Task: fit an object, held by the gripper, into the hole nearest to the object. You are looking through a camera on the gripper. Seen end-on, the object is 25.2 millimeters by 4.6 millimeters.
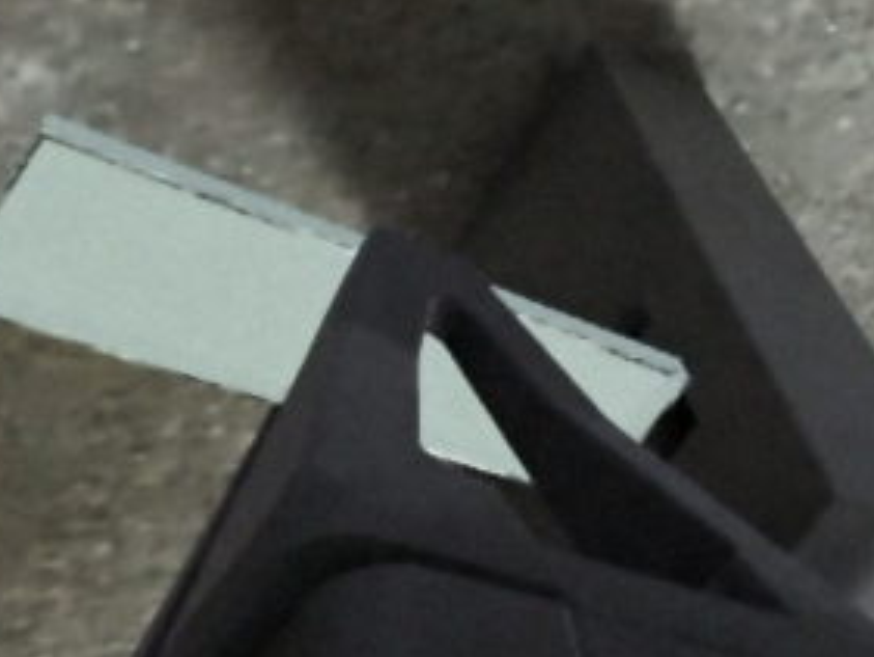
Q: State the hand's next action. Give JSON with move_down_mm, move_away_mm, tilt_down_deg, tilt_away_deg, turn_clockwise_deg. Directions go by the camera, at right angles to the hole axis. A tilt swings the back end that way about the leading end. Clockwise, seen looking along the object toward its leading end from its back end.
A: {"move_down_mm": 5.6, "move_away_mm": 0.4, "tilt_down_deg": 4, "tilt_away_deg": 0, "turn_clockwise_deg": 1}
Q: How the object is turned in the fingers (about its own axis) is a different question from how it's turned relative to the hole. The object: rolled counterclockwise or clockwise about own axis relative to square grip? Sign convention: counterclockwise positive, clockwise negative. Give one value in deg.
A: +2.2
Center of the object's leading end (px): (636, 431)
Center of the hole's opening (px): (634, 471)
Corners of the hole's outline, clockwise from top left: (678, 380), (697, 422), (590, 562), (575, 517)
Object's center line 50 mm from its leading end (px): (343, 329)
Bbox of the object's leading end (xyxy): [584, 358, 690, 502]
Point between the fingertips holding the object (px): (370, 327)
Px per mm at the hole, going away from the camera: 4.0
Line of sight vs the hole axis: 53.6°
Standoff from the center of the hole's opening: 1.6 mm
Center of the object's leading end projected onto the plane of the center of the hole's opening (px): (644, 433)
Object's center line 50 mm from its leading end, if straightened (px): (334, 355)
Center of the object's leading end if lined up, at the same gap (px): (626, 469)
